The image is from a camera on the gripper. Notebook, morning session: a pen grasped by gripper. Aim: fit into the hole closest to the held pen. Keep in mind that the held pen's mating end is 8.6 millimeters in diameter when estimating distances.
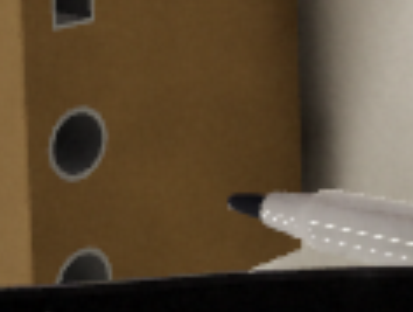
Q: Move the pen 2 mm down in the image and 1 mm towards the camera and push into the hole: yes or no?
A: No. That move goes the wrong way. Swing the pen's tail end 3° down in the image and 6° towards the camera, pivoting on its leading end. Shift the pen 2 mm up in the image and 1 mm towards the camera. Then guide it straight in.
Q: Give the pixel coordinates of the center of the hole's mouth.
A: (78, 143)
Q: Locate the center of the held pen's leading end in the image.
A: (228, 200)
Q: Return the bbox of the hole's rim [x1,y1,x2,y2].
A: [53, 112, 102, 174]
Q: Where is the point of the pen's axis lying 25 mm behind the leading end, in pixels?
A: (382, 231)
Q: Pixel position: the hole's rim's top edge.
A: (87, 113)
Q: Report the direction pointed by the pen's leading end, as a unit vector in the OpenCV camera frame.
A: [-0.84, -0.06, 0.54]
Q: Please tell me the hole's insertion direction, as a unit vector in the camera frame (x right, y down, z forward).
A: [-0.77, -0.07, 0.63]
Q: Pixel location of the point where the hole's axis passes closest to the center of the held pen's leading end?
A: (226, 181)
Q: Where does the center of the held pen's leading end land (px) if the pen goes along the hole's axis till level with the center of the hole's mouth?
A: (80, 160)
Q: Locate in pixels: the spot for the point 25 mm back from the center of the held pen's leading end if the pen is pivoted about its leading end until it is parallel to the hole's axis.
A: (369, 237)
